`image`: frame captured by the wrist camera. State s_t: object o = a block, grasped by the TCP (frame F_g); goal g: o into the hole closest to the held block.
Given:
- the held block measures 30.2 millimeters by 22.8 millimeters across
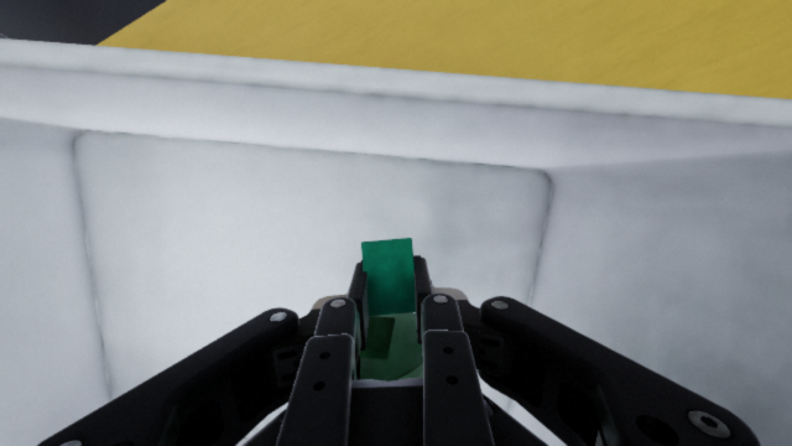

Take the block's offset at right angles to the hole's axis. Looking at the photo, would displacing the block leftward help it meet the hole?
Yes
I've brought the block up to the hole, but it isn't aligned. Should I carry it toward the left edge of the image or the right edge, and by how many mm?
The left edge, 13.7 mm
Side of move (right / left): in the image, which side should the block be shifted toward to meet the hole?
Left
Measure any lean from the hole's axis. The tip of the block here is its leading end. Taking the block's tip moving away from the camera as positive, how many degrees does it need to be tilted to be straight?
17°
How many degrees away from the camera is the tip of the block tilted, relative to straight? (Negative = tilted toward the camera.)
-17°
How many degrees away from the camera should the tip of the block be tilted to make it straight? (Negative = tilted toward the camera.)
17°
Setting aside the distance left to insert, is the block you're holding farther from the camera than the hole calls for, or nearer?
Farther
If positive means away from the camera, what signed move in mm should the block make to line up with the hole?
-5.0 mm
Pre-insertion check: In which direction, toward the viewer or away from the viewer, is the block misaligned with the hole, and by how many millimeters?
Away from the viewer, 5.0 mm
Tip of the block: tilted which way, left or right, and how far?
4° to the right
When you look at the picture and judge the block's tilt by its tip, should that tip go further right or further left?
The tip should go further left.
